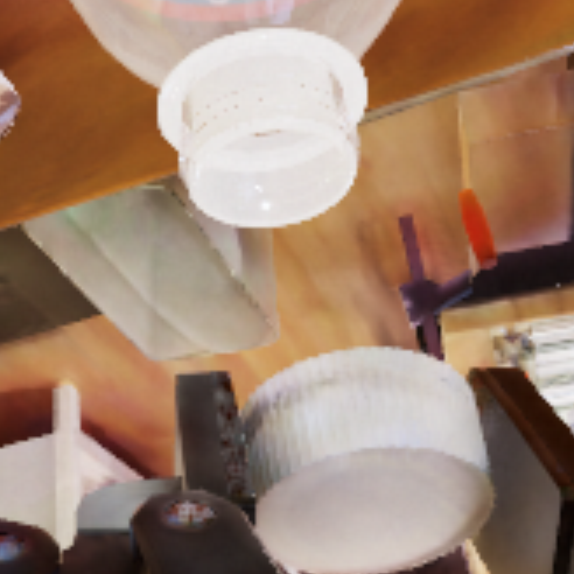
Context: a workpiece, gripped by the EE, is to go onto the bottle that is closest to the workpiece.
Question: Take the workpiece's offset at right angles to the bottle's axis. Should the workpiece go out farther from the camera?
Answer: Yes
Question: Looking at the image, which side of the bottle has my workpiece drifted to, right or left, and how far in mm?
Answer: Right, 6.5 mm
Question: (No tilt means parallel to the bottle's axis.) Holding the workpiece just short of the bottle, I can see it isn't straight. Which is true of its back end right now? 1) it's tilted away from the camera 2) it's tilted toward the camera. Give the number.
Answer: 2
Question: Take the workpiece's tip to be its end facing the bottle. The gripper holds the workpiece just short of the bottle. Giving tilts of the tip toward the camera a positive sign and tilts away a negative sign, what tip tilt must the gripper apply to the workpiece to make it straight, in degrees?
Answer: +10°
